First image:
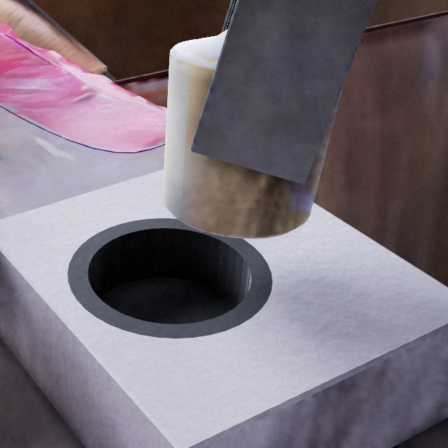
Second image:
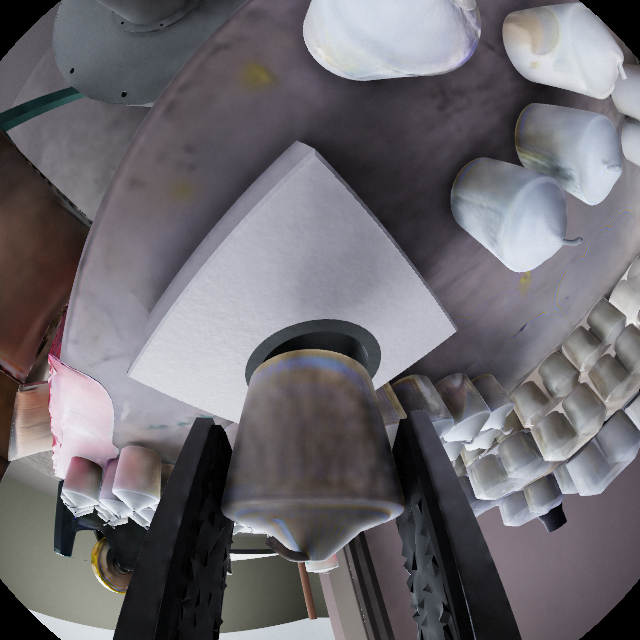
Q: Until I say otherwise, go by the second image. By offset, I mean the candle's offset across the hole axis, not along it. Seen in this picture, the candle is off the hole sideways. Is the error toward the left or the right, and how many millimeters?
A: Toward the left, 2.3 mm
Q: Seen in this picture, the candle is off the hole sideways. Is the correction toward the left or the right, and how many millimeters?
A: Toward the right, 2.3 mm
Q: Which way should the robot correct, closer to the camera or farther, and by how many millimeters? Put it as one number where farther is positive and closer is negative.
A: +14.7 mm
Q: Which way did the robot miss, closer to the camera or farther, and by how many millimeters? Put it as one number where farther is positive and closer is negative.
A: -14.7 mm
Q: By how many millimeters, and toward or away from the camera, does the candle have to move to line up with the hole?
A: 14.7 mm away from the camera.
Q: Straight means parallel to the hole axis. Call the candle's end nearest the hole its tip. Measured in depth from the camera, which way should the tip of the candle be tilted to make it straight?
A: Toward the camera
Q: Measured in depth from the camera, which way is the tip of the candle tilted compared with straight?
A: Away from the camera
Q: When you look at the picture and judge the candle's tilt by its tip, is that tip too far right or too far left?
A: The tip is too far right.
